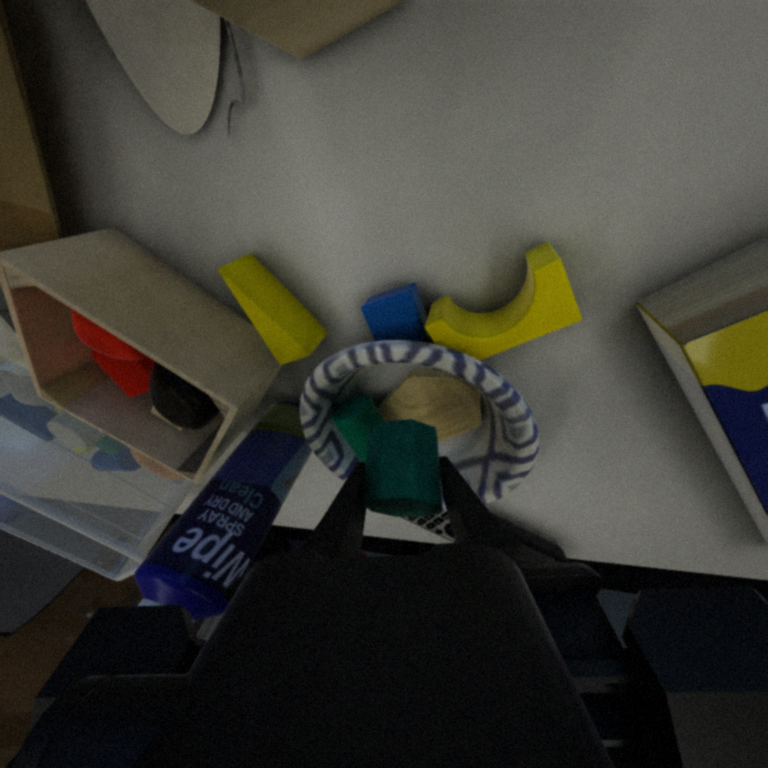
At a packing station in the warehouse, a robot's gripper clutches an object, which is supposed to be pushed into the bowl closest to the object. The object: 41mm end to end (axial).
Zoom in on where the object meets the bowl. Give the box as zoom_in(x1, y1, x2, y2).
zoom_in(200, 160, 670, 630)
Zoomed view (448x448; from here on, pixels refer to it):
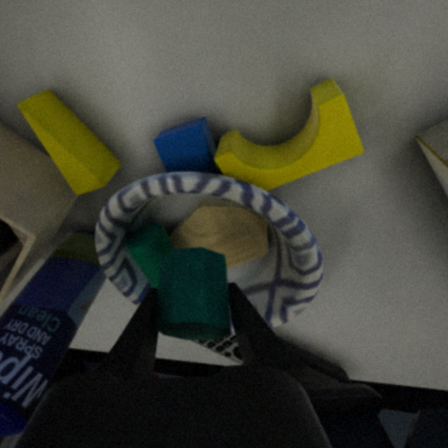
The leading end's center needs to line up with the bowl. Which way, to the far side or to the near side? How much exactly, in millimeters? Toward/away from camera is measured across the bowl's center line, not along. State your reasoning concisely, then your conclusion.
Leading end at (193, 262), bowl at (196, 273)
Gap along the axis ≈ 9.2 mm
Pushed straight in, it lands at (196, 251)
Its miss has a component of 21.2 px to the near side
Scale that way ≈ 1.02 px/mm
Offset = 21.2 / 1.02 = 20.8 mm
Final answer: 20.8 mm to the far side
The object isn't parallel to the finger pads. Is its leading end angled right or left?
right
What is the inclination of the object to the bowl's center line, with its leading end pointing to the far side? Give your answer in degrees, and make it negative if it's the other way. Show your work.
If it were straight, the object would be seen about 49° from end-on
It's seen about 64° from end-on
Its tail end leans 64 - 49 = 15° to the far side, so its leading end points to the near side
Final answer: -15
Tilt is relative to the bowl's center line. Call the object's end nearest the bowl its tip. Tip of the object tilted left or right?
Left
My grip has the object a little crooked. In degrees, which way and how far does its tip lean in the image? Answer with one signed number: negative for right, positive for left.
13°
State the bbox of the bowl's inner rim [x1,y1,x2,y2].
[106, 193, 301, 328]
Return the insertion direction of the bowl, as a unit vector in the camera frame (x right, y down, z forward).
[0.24, -0.61, 0.76]
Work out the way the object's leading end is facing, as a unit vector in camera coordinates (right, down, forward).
[0.03, -0.81, 0.59]
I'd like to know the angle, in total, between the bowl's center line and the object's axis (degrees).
19
